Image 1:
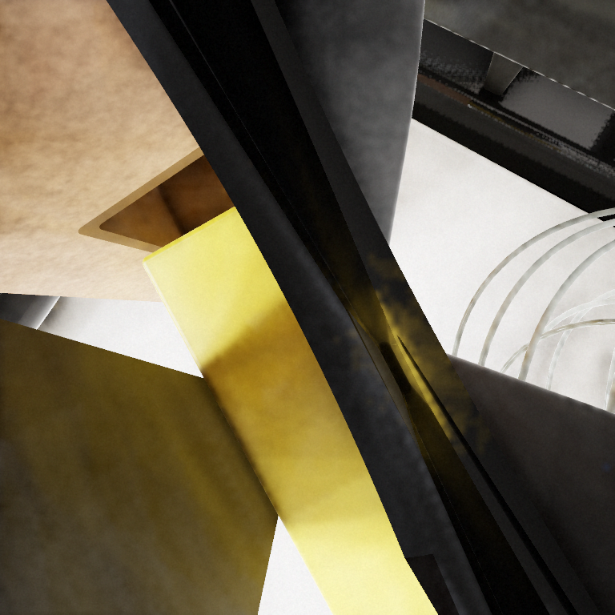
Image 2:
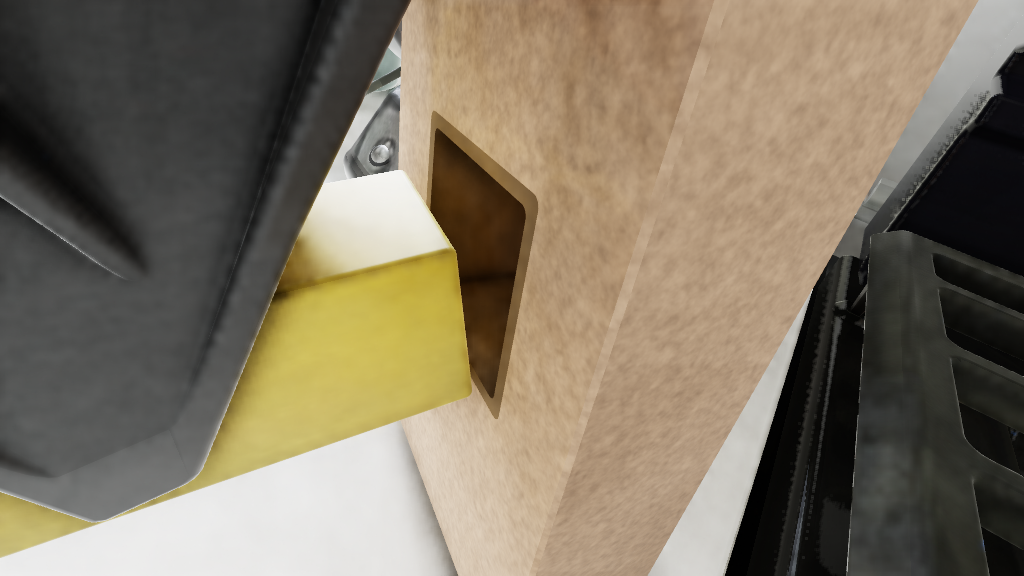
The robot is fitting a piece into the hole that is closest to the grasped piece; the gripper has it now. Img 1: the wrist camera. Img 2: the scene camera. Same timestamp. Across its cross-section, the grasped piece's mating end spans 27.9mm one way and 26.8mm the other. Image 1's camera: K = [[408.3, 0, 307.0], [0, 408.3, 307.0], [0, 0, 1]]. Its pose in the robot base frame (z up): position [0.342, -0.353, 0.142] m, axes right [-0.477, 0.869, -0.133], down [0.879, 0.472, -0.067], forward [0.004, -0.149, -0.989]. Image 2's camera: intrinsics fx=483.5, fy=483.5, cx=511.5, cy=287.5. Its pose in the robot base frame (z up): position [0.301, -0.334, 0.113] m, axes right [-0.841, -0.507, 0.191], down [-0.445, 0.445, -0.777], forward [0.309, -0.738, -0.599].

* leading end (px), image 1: [232, 224]
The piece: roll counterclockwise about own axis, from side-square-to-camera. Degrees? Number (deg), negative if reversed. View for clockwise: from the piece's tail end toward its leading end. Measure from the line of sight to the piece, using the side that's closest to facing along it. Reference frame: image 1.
15
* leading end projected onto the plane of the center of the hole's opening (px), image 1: [225, 210]
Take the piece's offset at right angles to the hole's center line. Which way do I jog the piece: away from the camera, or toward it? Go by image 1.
toward
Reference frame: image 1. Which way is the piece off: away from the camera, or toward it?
away
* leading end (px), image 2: [438, 278]
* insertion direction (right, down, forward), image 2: [0.89, -0.13, 0.45]
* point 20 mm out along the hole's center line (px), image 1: [271, 296]
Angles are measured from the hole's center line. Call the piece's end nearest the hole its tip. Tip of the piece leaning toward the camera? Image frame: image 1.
Yes
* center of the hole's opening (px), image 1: [222, 200]
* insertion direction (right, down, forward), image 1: [-0.46, -0.88, 0.12]
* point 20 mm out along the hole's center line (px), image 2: [325, 272]
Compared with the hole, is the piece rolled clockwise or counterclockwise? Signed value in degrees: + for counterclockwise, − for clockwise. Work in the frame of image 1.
0
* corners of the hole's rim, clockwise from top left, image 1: [95, 227], [269, 110], [314, 181], [193, 256]
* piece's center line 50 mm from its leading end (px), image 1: [347, 446]
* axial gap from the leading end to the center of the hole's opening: 3 mm
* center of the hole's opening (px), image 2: [462, 257]
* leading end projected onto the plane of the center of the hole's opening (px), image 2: [456, 276]
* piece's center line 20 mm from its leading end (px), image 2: [306, 313]
